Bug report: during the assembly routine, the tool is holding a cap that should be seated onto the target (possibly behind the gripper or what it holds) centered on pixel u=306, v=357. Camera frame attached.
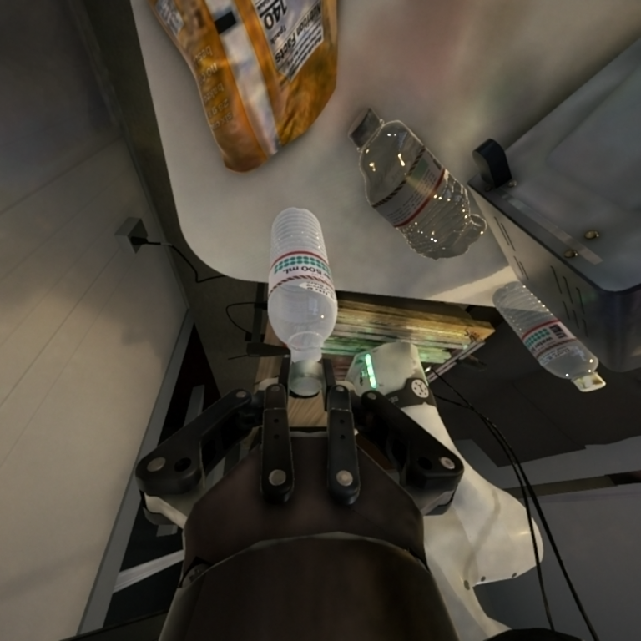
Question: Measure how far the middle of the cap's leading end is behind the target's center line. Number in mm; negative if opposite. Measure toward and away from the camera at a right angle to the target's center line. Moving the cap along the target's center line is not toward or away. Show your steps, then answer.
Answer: Leading end at (306, 371), target at (306, 357)
Gap along the axis ≈ 6.8 mm
Pushed straight on, it lands at (306, 363)
Its miss has a component of 6.3 px away from the viewer
Scale that way ≈ 0.63 px/mm
Offset = 6.3 / 0.63 = 10.0 mm
=> 10.0
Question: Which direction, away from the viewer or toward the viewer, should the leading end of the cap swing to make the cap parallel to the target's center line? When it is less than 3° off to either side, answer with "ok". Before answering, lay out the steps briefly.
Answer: Leading end at (306, 371)
10 mm back along its center line: (306, 381)
If it were straight, that would be at (307, 383)
The difference has a component of 1.2 px toward the viewer
At about 0.56 px/mm, that's 1.2 / 0.56 = 2.1 mm
Its rear end leans asin(2.1 / 10) = 12° that way, so its leading end points away from the viewer
=> toward
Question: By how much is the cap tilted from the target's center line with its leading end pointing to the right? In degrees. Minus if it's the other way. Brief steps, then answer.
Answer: Leading end at (306, 371)
10 mm back along its center line: (306, 381)
If it were straight, that would be at (307, 383)
The difference has a component of 1.2 px to the left
At about 1.31 px/mm, that's 1.2 / 1.31 = 0.9 mm
Its rear end leans asin(0.9 / 10) = 5° that way, so its leading end points to the right
=> 5
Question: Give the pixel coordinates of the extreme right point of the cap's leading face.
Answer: (323, 370)
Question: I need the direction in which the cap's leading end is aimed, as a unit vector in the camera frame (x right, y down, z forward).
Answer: [-0.02, -0.62, 0.79]
